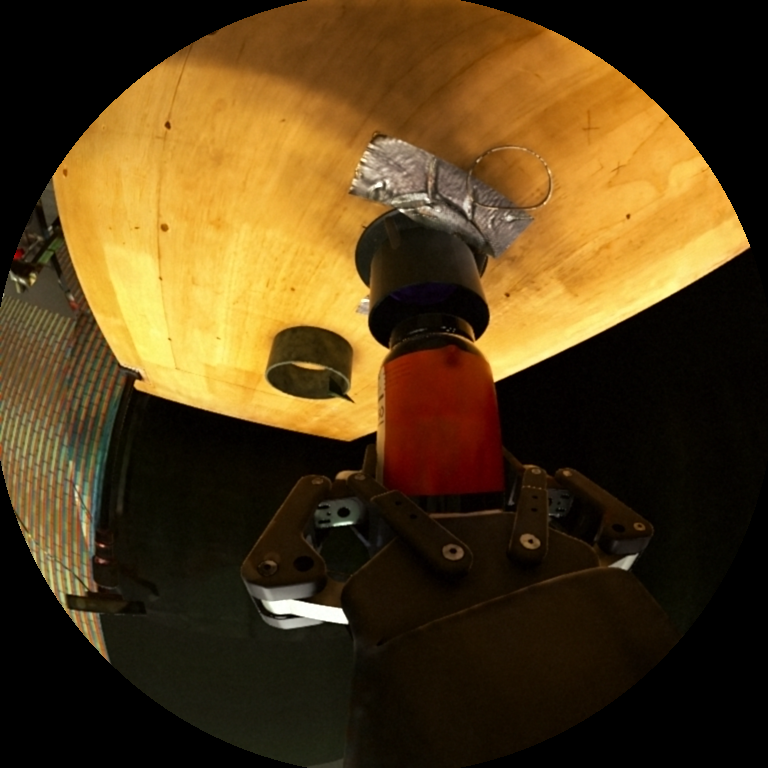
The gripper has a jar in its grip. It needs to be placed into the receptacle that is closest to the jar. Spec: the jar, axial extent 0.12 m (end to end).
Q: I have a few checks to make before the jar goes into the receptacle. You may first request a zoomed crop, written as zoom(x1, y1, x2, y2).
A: zoom(280, 190, 610, 520)
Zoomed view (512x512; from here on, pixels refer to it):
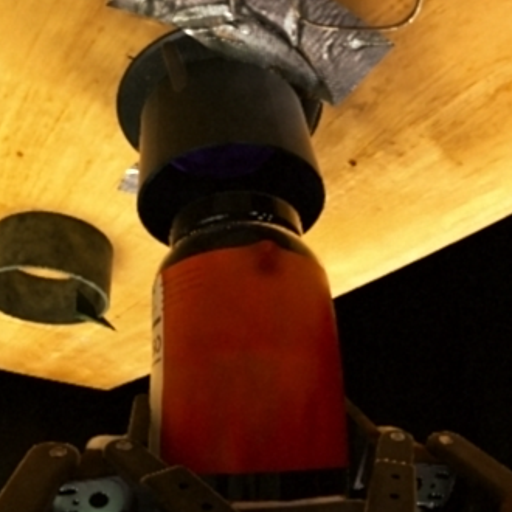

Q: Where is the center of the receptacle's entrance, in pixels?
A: (232, 210)

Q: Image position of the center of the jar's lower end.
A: (235, 231)

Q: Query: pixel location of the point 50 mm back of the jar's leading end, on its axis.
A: (242, 342)

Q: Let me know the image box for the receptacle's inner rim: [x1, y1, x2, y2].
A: [141, 145, 321, 257]

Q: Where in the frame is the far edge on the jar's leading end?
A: (238, 263)

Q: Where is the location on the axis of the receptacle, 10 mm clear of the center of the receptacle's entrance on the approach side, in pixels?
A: (233, 230)

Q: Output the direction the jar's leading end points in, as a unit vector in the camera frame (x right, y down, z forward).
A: [0.02, -0.91, 0.41]

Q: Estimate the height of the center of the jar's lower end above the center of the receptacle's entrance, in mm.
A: 3.9 mm

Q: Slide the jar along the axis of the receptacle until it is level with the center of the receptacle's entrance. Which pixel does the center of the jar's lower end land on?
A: (234, 224)

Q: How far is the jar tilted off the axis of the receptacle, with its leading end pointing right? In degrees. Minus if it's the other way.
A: 0

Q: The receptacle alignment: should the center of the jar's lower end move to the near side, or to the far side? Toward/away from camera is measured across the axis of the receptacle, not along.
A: near side

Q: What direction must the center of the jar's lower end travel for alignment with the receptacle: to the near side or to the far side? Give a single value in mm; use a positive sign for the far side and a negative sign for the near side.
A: -9.8
